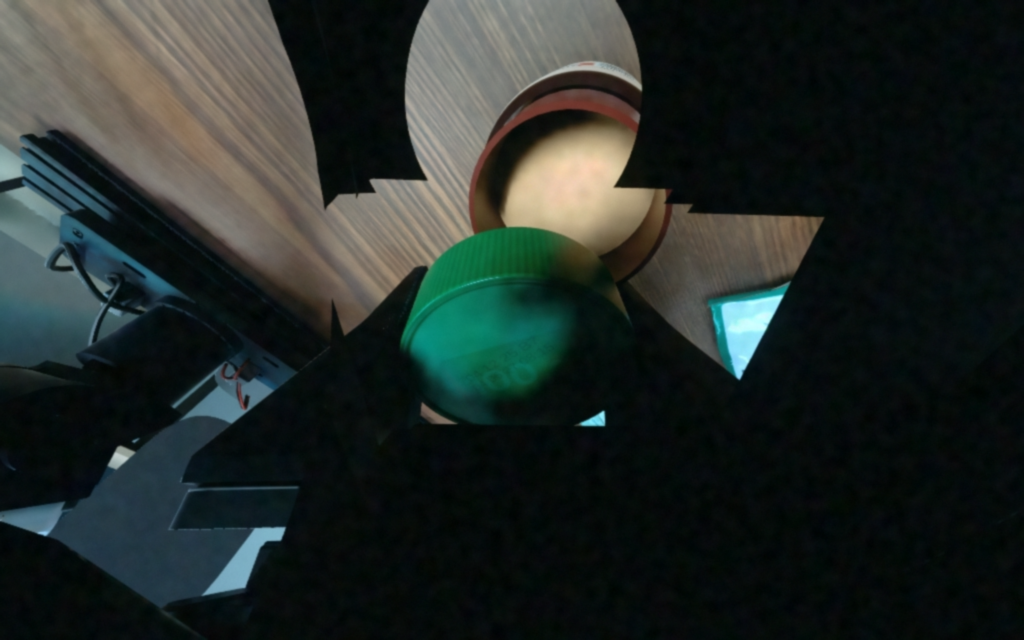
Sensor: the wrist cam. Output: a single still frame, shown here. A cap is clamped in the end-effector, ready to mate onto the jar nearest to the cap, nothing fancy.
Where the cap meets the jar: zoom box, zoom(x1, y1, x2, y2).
zoom(310, 0, 800, 490)
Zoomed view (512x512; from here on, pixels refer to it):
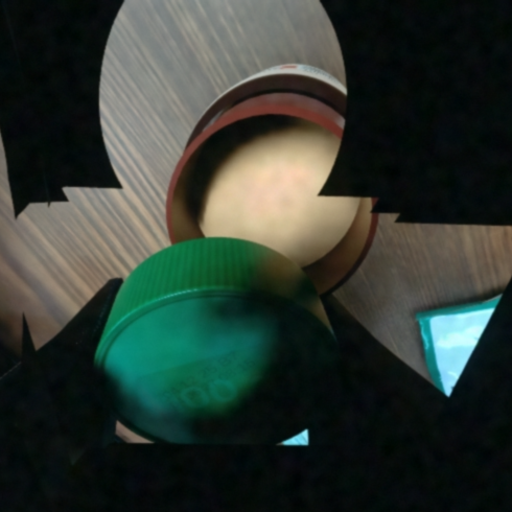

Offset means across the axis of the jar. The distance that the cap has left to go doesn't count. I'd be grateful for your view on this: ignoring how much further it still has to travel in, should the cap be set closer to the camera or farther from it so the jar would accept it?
closer

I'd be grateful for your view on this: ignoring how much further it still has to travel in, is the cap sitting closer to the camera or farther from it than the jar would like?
farther

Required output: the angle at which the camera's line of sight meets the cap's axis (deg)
40.6 deg

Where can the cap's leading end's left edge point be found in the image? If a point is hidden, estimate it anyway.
(112, 318)

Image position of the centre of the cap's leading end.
(216, 334)

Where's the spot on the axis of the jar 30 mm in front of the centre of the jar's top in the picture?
(249, 288)

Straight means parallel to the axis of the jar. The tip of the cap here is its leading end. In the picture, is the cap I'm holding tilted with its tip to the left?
Yes

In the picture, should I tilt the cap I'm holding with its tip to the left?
No

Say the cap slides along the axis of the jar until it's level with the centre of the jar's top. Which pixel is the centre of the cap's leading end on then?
(224, 311)

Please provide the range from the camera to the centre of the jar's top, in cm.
9.8 cm

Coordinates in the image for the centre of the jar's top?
(264, 230)

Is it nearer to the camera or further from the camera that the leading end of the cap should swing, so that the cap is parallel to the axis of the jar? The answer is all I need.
nearer

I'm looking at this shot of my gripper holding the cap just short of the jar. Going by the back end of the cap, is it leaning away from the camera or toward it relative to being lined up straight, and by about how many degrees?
Toward the camera, 4.5°

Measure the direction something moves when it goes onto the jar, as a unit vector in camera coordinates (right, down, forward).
[0.22, -0.66, 0.72]

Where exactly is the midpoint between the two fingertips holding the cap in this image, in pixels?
(216, 295)

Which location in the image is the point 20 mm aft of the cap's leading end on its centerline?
(217, 380)
